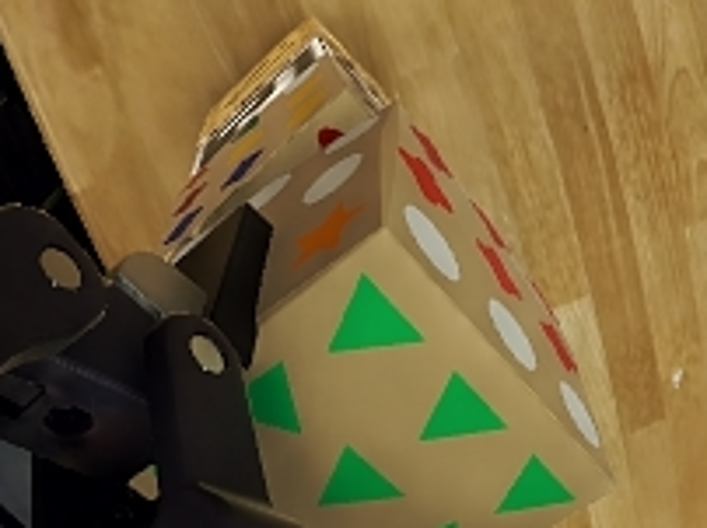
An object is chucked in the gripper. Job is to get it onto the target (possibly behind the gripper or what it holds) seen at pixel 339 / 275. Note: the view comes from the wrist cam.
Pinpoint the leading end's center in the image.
[363, 284]
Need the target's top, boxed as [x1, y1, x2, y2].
[146, 83, 523, 435]
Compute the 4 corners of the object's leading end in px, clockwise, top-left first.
[166, 256], [393, 93], [553, 309], [337, 434]
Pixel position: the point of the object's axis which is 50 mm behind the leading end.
[359, 453]
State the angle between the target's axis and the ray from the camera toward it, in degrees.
24 degrees
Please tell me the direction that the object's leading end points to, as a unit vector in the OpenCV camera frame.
[0.06, -0.43, 0.90]
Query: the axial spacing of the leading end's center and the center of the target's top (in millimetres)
7.6 mm
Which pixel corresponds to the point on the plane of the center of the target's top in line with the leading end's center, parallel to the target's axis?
[358, 269]
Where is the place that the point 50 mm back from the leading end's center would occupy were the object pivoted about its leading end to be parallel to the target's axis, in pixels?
[400, 421]
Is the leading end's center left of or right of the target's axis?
right
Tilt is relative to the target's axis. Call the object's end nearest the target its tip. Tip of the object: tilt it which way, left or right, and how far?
8° to the left
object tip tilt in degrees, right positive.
8
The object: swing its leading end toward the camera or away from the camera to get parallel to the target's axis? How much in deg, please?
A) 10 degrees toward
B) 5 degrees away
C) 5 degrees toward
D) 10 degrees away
B
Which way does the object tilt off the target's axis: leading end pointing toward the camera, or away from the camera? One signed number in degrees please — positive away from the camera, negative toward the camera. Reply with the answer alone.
-5
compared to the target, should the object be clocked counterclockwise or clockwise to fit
counterclockwise
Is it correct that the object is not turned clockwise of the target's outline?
No
